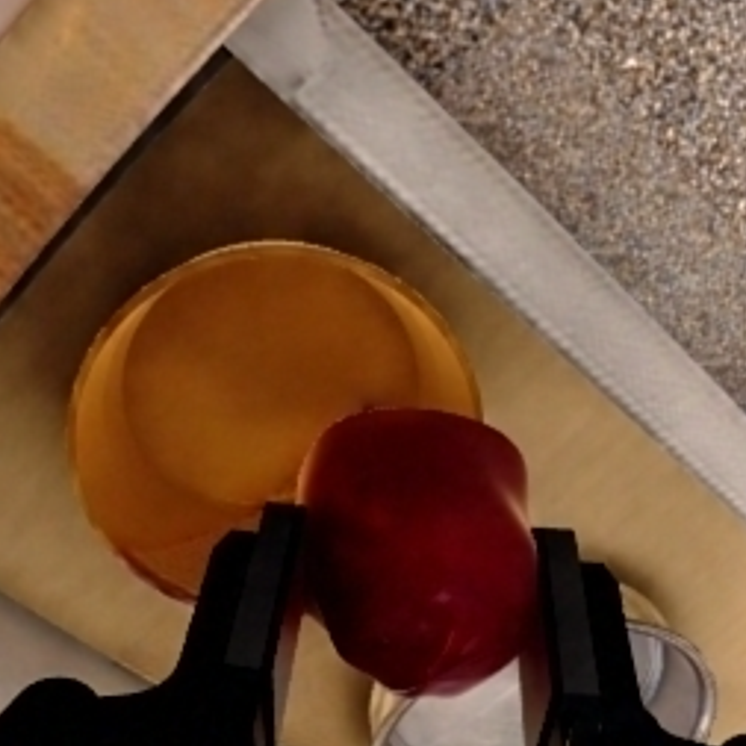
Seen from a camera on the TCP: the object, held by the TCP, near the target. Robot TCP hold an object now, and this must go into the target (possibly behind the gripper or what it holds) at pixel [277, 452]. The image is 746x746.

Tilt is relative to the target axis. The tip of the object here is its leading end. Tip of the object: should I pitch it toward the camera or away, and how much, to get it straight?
Away, 9°
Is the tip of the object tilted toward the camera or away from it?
toward
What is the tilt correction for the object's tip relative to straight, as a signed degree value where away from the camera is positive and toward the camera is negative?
+9°
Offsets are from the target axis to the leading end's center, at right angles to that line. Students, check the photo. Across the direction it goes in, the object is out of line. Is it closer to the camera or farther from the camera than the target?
Farther
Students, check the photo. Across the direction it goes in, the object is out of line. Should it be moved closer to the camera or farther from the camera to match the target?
Closer
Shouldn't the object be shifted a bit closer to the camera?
Yes
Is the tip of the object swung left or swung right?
It's swung right.
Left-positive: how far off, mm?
-22.1 mm
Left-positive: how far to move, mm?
22.1 mm
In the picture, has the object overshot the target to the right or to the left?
It has overshot to the right.
